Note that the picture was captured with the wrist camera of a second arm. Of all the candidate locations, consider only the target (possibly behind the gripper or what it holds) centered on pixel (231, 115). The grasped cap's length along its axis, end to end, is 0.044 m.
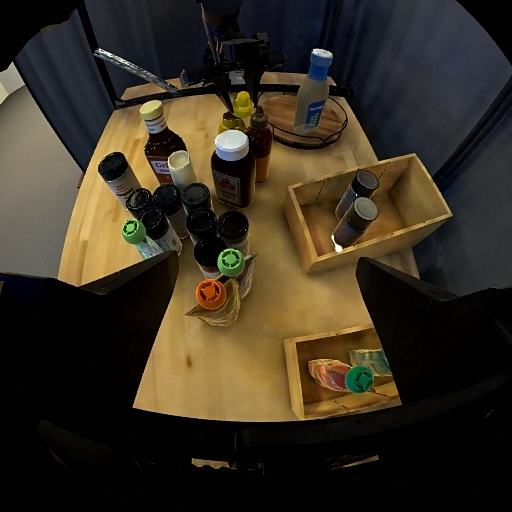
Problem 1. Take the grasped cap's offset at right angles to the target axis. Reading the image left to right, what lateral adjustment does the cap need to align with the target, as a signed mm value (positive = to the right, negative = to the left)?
-19 mm
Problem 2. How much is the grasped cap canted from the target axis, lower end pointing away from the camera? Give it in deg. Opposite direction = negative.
+15
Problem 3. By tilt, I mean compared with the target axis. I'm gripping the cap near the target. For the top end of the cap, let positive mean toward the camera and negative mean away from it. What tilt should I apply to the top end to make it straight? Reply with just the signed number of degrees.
-15
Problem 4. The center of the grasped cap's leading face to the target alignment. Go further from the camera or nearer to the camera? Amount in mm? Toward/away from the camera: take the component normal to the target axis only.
Unclear from this view: somewhere between 12 mm nearer and 2 mm further. I'd look again from closer, or from another side.
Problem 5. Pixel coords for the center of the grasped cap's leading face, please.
[241, 110]
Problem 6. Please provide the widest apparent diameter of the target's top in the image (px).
19
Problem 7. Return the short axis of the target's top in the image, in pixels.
10
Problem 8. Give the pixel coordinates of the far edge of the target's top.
[231, 110]
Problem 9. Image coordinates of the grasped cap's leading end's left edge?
[230, 109]
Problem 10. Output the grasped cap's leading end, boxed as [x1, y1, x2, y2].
[230, 102, 252, 118]
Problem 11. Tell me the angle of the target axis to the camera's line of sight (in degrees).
55
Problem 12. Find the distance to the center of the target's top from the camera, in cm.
47.6 cm
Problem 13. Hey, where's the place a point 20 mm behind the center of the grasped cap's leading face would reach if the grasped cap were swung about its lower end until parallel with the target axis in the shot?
[241, 101]
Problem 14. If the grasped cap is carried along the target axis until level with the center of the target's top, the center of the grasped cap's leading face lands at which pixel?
[241, 112]
